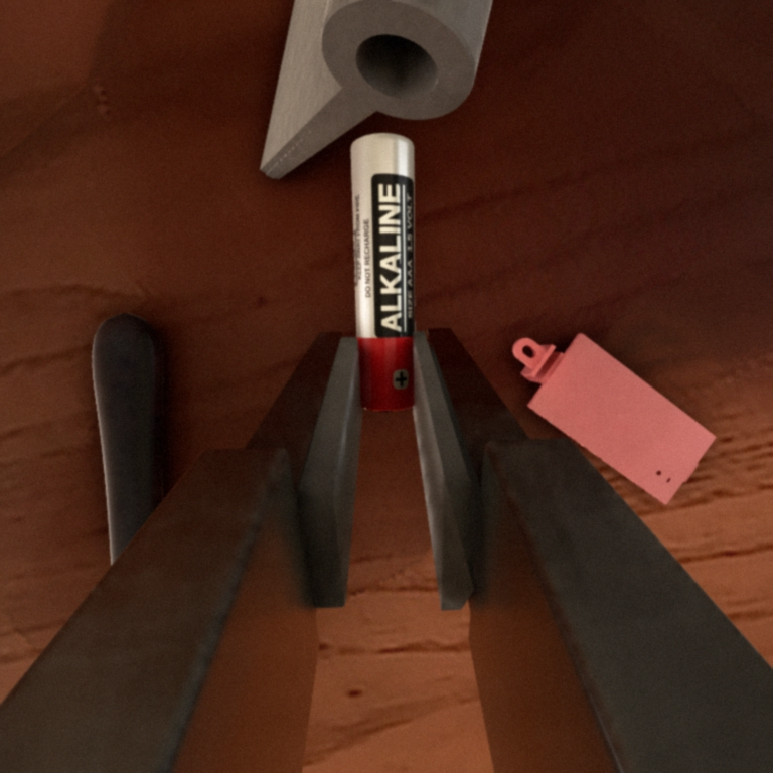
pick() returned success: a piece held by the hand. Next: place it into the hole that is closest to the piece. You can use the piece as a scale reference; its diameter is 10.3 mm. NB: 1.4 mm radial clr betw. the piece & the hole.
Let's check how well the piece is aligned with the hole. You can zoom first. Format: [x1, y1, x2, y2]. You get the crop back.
[150, 0, 560, 410]
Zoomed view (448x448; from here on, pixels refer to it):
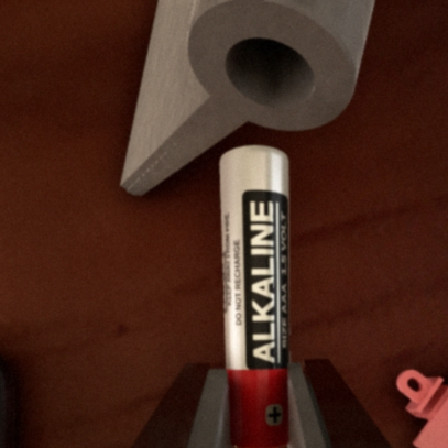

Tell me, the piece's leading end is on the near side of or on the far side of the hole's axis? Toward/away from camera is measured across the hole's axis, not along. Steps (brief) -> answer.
Leading end at [254, 158], hole at [270, 76]
Gap along the axis ≈ 10.2 mm
Pushed straight in, it lands at [269, 89]
Its miss has a component of 12.3 px to the far side
Scale that way ≈ 4.78 px/mm
Offset = 12.3 / 4.78 = 2.6 mm
Answer: far side

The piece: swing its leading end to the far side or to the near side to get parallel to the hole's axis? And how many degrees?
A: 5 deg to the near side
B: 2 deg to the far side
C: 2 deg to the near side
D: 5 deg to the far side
D
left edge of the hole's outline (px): [224, 61]
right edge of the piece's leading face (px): [288, 159]
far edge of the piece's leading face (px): [250, 172]
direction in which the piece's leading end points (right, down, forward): [-0.02, -0.99, -0.16]
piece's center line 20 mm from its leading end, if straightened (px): [224, 291]
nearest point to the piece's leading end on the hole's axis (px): [254, 149]
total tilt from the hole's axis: 15 deg
